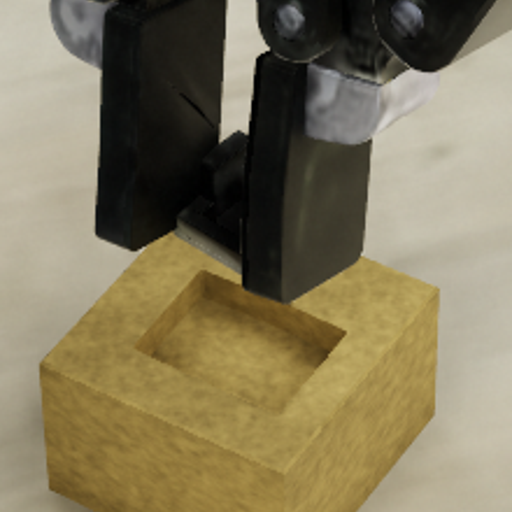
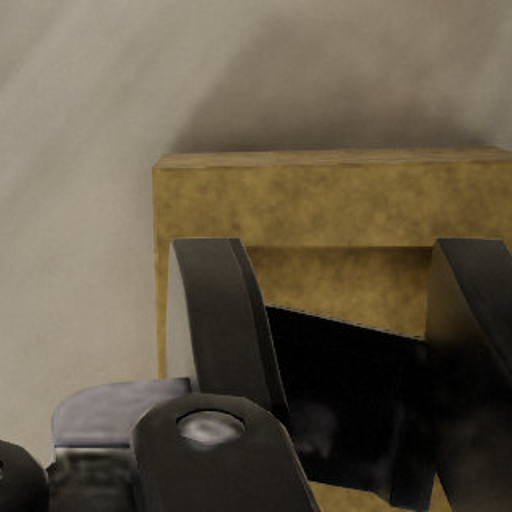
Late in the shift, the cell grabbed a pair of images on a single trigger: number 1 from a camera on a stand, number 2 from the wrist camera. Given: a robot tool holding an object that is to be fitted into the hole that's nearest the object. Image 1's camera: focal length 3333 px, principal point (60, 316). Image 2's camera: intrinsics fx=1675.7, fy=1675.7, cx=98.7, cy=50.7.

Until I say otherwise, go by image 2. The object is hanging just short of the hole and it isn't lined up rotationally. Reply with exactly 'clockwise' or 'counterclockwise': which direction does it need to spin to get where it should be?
counterclockwise
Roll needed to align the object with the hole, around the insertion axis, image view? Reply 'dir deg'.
ccw 13
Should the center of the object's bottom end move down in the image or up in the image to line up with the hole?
up
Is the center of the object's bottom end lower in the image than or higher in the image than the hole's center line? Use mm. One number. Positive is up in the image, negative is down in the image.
-2.9
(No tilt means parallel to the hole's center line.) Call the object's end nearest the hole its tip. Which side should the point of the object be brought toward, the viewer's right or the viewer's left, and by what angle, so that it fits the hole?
The viewer's right, 7°
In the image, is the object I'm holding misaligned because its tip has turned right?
No
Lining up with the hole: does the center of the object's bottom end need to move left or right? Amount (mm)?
right, 2.9 mm
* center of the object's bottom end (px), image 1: (264, 235)
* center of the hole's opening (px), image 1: (239, 339)
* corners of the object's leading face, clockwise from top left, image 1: (170, 235), (251, 176), (359, 236), (277, 298)
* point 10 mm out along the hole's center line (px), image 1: (238, 293)
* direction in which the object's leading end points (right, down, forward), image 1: [0.17, 0.74, 0.65]
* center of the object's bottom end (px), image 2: (312, 395)
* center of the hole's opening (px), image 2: (329, 334)
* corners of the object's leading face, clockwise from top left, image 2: (221, 292), (436, 336), (403, 497), (188, 454)
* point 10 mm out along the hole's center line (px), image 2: (334, 349)
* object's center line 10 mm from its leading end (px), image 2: (330, 414)
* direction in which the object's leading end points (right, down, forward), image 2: [-0.04, 0.02, 1.00]
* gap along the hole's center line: 21.0 mm
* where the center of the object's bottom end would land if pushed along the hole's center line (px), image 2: (304, 358)
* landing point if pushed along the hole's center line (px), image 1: (265, 336)
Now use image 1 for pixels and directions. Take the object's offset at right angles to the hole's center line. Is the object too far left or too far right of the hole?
right
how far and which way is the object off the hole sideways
4.0 mm right
